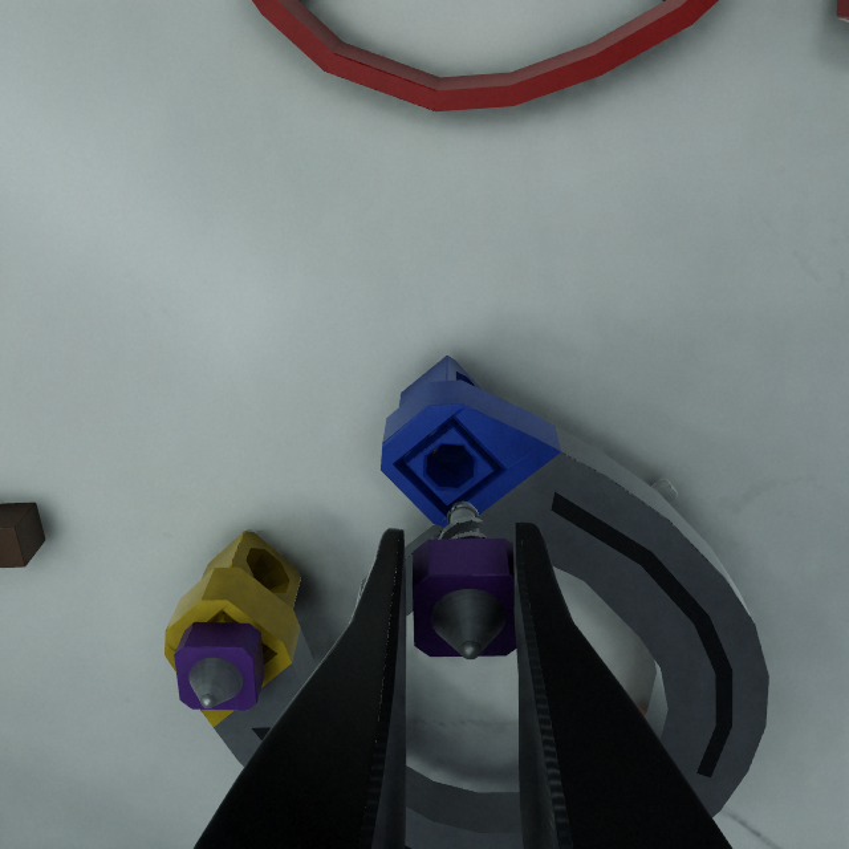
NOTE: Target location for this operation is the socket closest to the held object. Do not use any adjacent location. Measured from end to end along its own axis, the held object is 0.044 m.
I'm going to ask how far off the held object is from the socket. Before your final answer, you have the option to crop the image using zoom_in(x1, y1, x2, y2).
zoom_in(310, 320, 600, 610)
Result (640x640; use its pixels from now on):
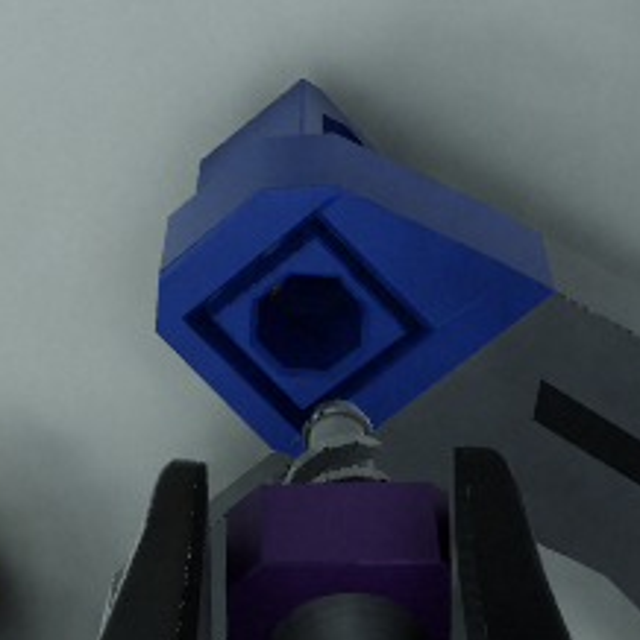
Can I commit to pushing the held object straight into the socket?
Not yet. Tilt the held object's rear end 7° toward the camera, pivoting on its leading end. Move the held object 3 mm left and 3 mm away from the camera. Then guide it straight in.
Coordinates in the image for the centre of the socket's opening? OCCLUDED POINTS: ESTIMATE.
(309,325)
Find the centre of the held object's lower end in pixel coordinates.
(335,419)
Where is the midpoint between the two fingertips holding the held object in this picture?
(348,583)
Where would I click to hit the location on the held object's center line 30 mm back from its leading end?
(347,623)
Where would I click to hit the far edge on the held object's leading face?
(335,443)
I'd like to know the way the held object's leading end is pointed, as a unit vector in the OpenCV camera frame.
[0.00, -0.52, 0.85]
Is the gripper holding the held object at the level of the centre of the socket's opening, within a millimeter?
no
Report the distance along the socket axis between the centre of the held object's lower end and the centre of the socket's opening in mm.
26 mm
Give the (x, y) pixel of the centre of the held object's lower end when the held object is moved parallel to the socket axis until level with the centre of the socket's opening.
(334,304)
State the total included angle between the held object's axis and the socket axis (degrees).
7°
